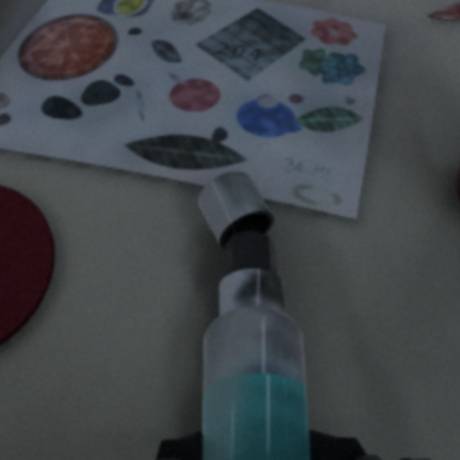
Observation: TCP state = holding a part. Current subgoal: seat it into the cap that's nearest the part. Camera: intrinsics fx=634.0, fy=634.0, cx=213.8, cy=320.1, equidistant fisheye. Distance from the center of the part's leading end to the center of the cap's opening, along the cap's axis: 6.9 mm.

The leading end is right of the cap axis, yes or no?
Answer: No
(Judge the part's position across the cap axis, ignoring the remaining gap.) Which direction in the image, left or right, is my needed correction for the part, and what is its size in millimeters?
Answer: Right, 2 mm
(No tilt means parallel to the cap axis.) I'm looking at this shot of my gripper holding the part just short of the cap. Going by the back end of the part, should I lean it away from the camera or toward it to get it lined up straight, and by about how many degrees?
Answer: Away from the camera, 12.8°
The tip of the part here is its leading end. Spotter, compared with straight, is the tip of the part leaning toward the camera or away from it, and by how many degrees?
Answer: Away from the camera, 12.8°
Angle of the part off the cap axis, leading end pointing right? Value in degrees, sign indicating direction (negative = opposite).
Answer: 21.6
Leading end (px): (250, 245)
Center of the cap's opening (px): (247, 230)
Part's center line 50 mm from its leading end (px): (253, 357)
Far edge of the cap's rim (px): (252, 241)
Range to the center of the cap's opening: 26.0 cm
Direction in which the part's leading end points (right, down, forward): [0.00, -0.87, 0.49]
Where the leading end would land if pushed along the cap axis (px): (242, 232)
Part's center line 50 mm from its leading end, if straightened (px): (308, 350)
